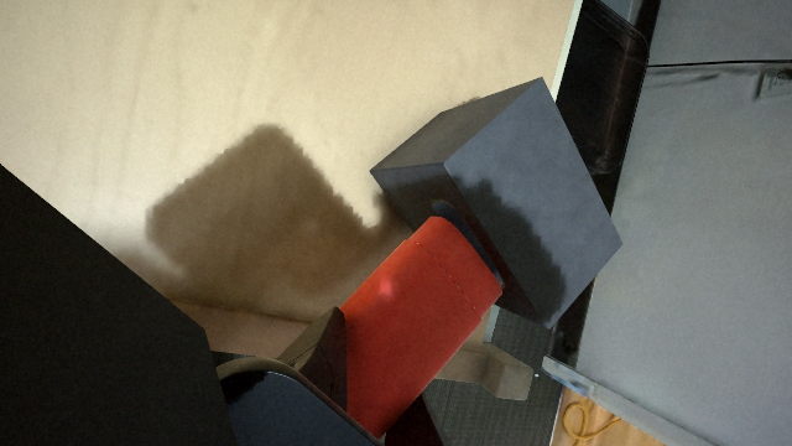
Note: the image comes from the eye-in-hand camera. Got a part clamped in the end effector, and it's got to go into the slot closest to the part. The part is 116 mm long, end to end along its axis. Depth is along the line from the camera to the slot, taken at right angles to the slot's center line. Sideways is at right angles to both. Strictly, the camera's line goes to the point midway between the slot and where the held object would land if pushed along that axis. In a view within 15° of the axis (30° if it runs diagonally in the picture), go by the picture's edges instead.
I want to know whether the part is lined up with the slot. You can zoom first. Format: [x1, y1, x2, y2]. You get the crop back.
[290, 90, 600, 400]
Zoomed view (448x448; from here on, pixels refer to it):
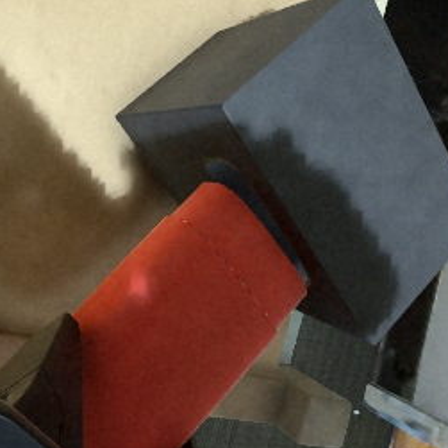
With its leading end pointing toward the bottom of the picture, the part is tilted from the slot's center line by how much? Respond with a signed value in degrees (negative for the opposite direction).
-3
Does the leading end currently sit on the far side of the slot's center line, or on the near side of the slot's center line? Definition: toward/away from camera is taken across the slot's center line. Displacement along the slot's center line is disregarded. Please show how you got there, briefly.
Leading end at (256, 238), slot at (256, 223)
Gap along the axis ≈ 5.4 mm
Pushed straight in, it lands at (270, 224)
Its miss has a component of 8.2 px to the near side
Scale that way ≈ 1.34 px/mm
Offset = 8.2 / 1.34 = 6.1 mm
So: near side
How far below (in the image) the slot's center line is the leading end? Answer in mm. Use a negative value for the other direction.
+2.7
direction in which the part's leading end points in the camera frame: [0.69, -0.68, 0.26]
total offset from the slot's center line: 6.7 mm
